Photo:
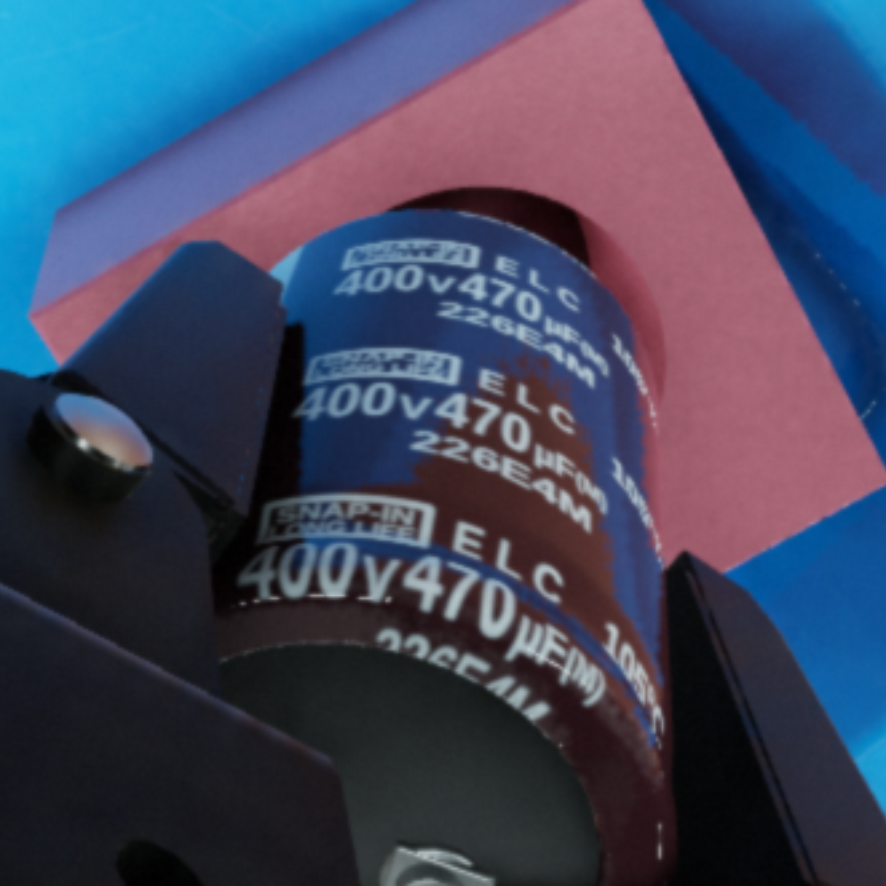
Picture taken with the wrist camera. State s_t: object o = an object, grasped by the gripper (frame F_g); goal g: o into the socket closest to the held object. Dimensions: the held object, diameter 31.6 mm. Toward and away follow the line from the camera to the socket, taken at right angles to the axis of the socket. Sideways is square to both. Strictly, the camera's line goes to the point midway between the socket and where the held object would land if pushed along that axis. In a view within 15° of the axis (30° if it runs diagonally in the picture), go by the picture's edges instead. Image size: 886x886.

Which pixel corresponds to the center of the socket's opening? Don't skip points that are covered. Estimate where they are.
(474, 375)
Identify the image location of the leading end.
(435, 404)
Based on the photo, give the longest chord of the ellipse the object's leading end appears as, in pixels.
437 px
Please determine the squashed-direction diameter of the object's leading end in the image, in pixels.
380 px
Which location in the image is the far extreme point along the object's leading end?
(524, 577)
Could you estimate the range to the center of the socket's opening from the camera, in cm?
15.2 cm
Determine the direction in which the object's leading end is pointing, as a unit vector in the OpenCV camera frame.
[0.18, -0.40, 0.90]
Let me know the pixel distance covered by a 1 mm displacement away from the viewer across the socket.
11.2
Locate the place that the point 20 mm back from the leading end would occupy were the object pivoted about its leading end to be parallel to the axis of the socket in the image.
(482, 510)
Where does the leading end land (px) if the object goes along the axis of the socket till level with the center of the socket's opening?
(400, 328)
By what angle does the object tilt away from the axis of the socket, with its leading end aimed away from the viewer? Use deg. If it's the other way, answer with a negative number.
-2.9
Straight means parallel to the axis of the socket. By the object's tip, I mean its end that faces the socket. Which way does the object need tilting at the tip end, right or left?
Left
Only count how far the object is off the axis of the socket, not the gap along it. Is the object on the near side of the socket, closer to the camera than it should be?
Yes
